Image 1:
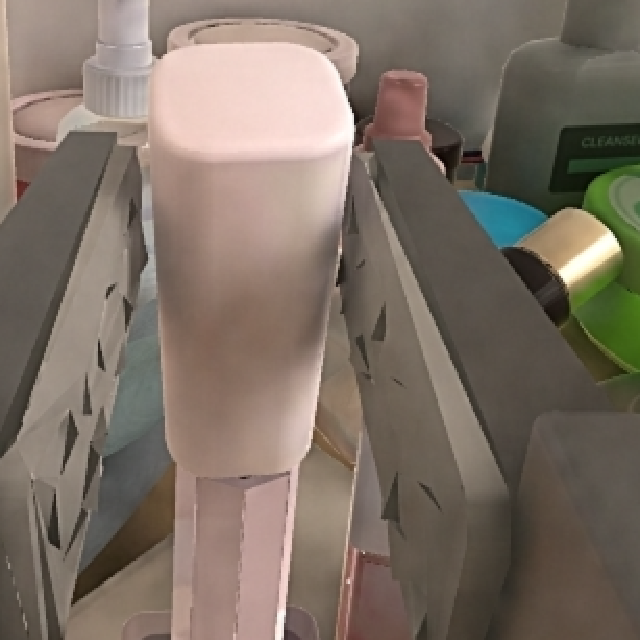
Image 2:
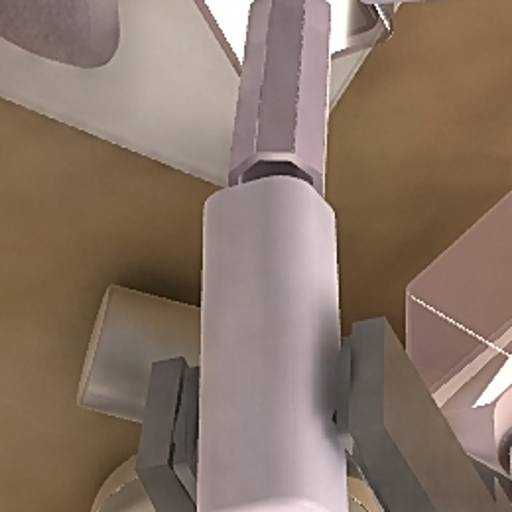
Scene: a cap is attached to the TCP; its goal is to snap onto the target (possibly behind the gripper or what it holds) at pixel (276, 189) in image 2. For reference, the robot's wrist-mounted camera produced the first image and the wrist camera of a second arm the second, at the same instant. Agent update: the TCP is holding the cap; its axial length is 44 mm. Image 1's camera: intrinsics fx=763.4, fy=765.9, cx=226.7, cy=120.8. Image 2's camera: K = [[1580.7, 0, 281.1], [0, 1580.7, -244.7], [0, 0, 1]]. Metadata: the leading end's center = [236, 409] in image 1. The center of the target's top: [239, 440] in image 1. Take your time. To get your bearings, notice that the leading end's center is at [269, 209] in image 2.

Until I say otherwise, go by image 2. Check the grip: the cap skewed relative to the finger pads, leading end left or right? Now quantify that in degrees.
0 degrees
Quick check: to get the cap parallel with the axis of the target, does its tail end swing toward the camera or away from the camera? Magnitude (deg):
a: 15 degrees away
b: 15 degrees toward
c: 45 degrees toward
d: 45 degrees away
b
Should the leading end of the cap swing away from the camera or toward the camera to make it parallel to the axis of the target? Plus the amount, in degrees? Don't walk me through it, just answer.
Away, 15 degrees
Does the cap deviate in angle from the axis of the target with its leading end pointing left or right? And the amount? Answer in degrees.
Left, 5 degrees
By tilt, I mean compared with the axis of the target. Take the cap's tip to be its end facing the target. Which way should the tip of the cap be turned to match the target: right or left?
Right
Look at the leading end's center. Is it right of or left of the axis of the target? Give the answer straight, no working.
Left
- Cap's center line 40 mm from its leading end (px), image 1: [246, 123]
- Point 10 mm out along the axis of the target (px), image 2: [271, 241]
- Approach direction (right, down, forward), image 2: [0.06, -0.46, 0.88]
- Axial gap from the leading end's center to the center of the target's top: 4 mm
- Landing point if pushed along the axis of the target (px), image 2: [271, 188]
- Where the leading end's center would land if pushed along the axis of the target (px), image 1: [234, 438]
